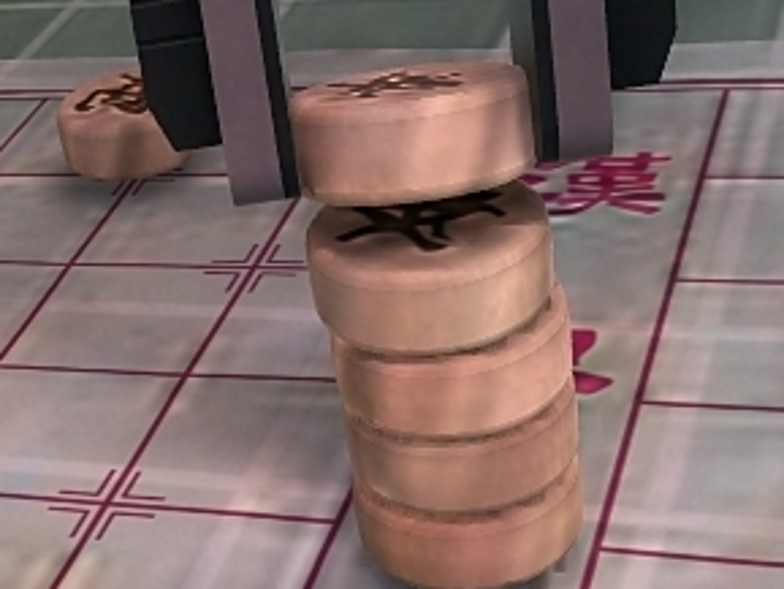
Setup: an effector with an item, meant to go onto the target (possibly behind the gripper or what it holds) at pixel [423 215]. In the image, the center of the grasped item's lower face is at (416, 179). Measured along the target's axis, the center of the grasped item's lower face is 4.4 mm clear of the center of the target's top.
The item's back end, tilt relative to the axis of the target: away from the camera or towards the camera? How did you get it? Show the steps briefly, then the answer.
If it were straight, the item would be seen about 63° from end-on
It's seen about 78° from end-on
Its back end leans 78 - 63 = 15° away from the camera, so its bottom points towards the camera
Final answer: Away
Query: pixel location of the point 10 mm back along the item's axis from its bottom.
(404, 82)
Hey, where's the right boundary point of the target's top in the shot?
(546, 198)
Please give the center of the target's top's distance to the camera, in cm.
19.6 cm
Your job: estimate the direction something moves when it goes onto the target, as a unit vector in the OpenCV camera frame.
[0.20, 0.85, 0.49]
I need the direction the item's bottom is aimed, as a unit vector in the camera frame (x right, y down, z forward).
[0.16, 0.96, 0.25]
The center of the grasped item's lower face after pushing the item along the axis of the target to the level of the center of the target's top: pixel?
(421, 216)
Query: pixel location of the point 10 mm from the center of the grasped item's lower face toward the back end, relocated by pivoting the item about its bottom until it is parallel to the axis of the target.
(404, 90)
